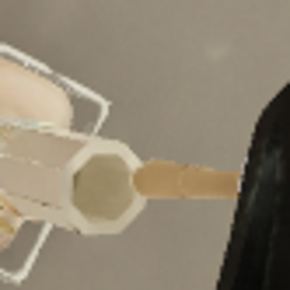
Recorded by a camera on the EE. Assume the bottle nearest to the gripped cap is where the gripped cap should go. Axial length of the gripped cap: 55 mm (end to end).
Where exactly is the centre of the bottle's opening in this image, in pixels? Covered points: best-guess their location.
(103, 188)
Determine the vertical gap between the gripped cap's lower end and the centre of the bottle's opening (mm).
2.1 mm
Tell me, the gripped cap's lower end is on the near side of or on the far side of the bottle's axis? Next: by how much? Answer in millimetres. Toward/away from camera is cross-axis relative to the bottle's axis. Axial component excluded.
far side, 2.5 mm
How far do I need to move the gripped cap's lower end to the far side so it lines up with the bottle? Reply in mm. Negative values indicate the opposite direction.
-2.5
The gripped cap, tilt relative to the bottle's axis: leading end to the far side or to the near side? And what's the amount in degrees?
near side, 7 degrees
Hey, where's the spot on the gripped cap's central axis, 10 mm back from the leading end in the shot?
(191, 181)
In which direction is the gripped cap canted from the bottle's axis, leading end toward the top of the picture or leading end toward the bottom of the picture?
down
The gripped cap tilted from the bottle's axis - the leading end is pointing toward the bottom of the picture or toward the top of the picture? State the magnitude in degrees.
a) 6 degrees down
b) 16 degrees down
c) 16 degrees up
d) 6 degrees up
a
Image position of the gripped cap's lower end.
(136, 177)
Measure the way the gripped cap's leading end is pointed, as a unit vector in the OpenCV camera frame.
[-0.75, -0.02, 0.66]
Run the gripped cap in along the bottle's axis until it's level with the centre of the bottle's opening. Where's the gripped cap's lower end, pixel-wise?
(127, 175)
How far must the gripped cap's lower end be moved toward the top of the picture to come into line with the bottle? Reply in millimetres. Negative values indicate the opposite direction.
-2.1
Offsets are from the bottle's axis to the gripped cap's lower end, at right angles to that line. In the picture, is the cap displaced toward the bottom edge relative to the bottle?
No
